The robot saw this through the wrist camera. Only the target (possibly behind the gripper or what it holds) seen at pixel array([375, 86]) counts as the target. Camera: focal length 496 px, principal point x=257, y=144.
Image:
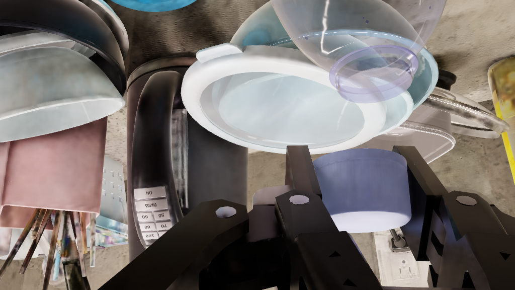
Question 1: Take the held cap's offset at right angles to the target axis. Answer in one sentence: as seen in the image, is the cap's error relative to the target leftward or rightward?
Its error is leftward.
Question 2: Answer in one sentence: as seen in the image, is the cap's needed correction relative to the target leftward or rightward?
Its needed correction is rightward.
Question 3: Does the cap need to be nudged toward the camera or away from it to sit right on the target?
Away from it
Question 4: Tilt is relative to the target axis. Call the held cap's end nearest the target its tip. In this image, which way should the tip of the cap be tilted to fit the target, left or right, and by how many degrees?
Left, 3 degrees
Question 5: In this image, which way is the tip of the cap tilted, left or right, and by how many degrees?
Right, 3 degrees
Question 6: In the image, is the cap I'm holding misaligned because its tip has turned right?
Yes
